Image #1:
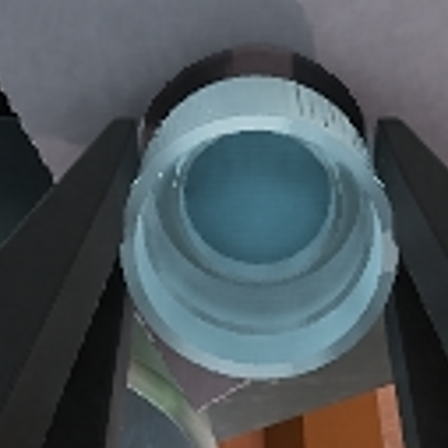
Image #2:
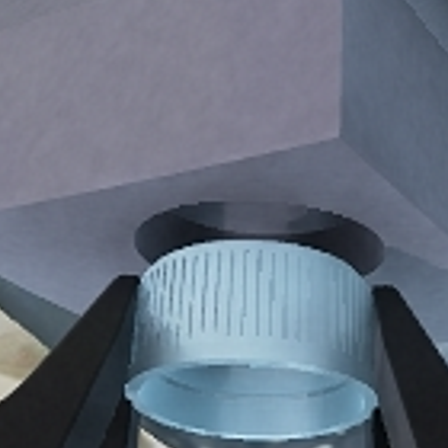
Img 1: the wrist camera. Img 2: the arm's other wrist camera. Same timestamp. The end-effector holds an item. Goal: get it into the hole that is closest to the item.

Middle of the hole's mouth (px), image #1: [254, 167]
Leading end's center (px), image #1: [256, 183]
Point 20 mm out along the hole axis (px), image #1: [256, 228]
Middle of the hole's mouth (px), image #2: [259, 252]
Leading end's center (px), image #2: [255, 289]
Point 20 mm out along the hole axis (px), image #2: [253, 396]
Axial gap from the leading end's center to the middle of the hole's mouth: 5.4 mm
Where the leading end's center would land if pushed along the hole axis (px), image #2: [257, 251]
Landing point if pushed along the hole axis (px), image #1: [256, 169]
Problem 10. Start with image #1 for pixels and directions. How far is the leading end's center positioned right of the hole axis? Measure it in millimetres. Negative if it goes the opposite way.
+0.3
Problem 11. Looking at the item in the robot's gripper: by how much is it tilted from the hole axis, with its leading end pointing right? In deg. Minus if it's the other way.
+1
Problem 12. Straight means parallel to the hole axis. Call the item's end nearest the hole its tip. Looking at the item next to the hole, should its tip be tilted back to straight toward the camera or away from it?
Its tip should be tilted back away from the camera.
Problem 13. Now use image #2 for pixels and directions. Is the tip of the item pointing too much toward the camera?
No
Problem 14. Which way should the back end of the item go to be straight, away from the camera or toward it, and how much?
Away from the camera, 6 degrees.
